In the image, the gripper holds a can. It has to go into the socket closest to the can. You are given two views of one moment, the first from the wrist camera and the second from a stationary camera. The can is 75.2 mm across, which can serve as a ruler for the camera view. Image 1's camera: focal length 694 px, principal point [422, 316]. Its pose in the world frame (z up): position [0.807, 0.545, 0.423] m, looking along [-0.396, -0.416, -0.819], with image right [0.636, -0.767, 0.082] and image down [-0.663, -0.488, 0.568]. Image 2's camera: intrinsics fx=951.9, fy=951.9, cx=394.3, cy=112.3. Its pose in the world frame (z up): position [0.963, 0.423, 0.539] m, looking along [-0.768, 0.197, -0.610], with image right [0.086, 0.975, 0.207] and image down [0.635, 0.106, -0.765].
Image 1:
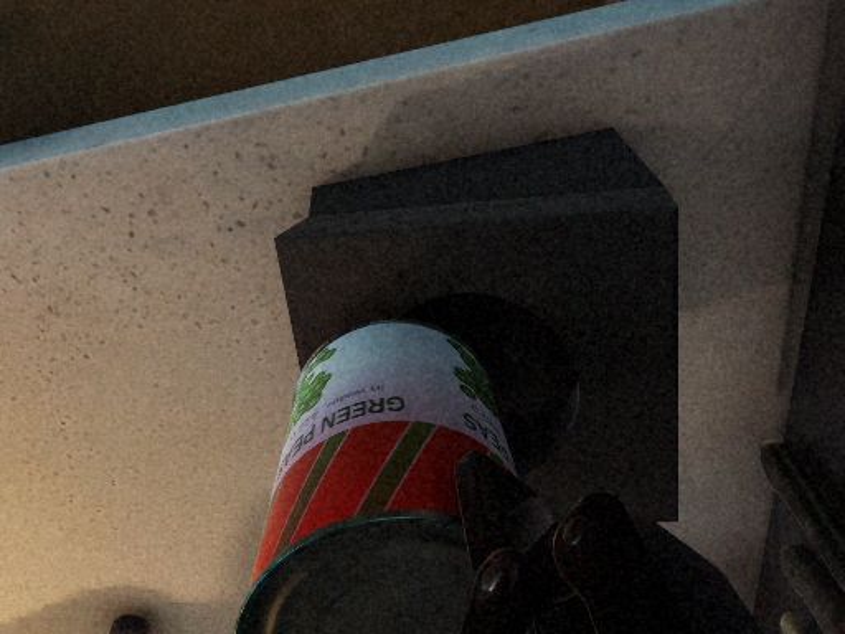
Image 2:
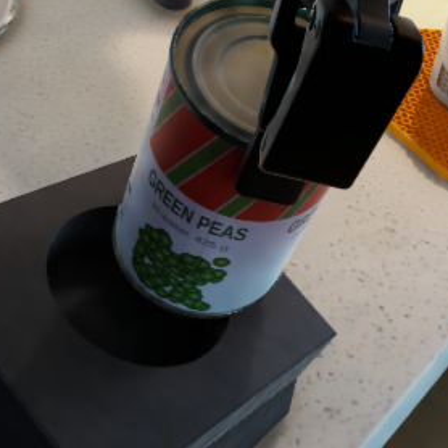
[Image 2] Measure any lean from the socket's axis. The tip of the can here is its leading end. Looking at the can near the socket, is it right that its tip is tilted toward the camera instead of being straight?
No
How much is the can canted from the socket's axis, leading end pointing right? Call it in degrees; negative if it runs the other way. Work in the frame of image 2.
7.3
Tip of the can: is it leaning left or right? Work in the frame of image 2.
Right.
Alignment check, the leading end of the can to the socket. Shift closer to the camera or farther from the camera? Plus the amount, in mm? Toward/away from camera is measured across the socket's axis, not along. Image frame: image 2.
26 mm closer
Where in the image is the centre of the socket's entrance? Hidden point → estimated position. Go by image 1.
[471, 392]
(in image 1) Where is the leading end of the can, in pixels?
[394, 410]
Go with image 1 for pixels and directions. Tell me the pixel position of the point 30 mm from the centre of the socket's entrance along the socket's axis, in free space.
[460, 431]
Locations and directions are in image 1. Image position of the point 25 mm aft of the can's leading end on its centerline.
[395, 446]
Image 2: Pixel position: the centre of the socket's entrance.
[143, 281]
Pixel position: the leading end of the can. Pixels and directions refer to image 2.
[201, 240]
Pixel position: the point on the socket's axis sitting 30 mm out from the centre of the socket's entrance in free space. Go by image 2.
[174, 237]
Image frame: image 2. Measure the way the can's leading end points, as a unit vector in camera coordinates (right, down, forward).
[-0.38, 0.63, 0.68]
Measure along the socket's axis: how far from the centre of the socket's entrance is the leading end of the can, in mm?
13 mm
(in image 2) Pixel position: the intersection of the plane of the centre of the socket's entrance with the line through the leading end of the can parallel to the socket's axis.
[188, 258]
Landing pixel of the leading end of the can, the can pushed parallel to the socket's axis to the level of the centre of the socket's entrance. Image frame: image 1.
[402, 394]
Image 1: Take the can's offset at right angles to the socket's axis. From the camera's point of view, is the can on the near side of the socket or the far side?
The far side.
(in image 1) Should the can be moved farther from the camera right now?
No
